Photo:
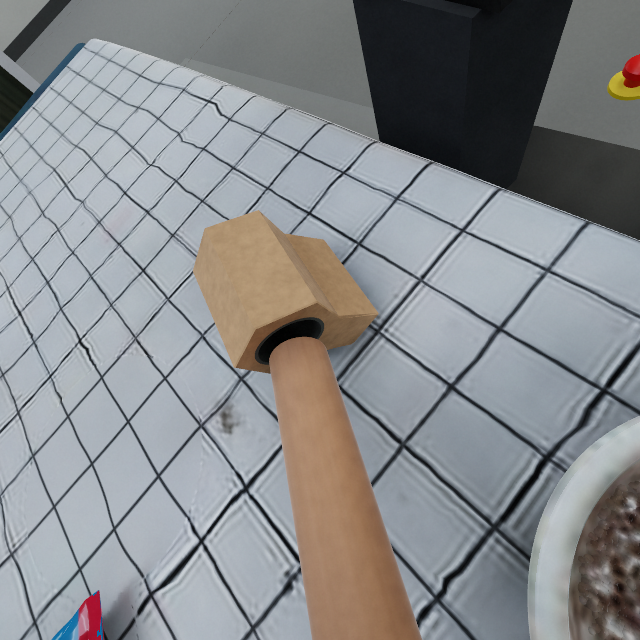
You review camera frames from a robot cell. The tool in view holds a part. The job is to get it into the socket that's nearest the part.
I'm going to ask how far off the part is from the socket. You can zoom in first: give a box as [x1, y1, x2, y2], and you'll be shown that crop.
[160, 260, 490, 590]
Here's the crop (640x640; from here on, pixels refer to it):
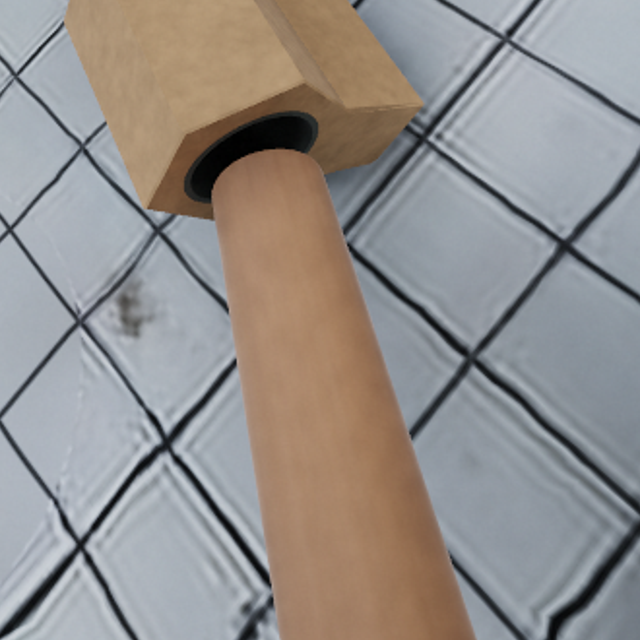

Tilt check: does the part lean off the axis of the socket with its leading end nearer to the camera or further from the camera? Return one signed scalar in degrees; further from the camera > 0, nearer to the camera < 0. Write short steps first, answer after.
If it were straight, the part would be seen about 67° from end-on
It's seen about 51° from end-on
Its rear end leans 67 - 51 = 16° nearer to the camera, so its leading end points further from the camera
So: 16

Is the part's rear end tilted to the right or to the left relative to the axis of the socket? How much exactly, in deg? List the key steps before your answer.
Leading end at [268, 186]
50 mm back along its center line: [320, 402]
If it were straight, that would be at [381, 393]
The difference has a component of 55.2 px to the left
At about 5.44 px/mm, that's 55.2 / 5.44 = 10.1 mm
Its rear end leans asin(10.1 / 50) = 12° that way, so its leading end points to the right
So: left, 12°

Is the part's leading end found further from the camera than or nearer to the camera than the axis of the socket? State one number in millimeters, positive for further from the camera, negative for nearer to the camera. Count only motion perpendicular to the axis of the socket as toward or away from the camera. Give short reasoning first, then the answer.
Leading end at [268, 186], socket at [253, 159]
Gap along the axis ≈ 6.9 mm
Pushed straight in, it lands at [255, 163]
Its miss has a component of 3.9 px further from the camera
Scale that way ≈ 1.83 px/mm
Offset = 3.9 / 1.83 = 2.1 mm
So: 2.1

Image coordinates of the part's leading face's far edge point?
[281, 217]

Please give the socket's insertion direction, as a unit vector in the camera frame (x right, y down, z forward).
[-0.47, -0.76, 0.45]

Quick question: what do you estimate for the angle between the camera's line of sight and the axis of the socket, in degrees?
64°

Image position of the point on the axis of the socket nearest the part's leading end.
[266, 183]
